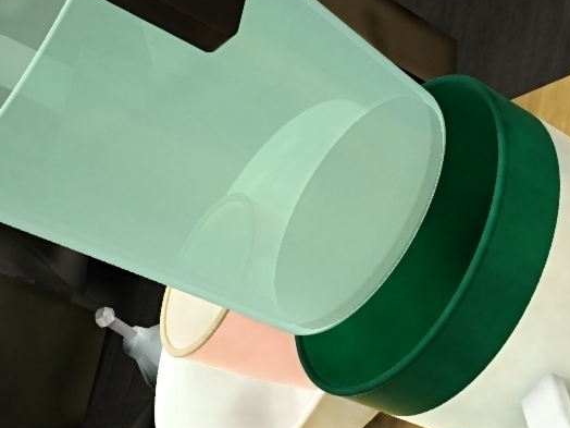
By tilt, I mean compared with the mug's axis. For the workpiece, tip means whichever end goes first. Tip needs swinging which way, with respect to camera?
Away from the camera.
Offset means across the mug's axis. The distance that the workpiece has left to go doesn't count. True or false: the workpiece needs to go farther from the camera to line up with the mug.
False
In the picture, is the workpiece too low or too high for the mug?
It's too high in the picture.
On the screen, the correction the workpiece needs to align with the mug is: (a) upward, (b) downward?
(b) downward
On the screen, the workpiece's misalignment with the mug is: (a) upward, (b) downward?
(a) upward
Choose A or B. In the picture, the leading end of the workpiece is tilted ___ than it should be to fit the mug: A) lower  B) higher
A
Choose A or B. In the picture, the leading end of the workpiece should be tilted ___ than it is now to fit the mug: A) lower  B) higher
B
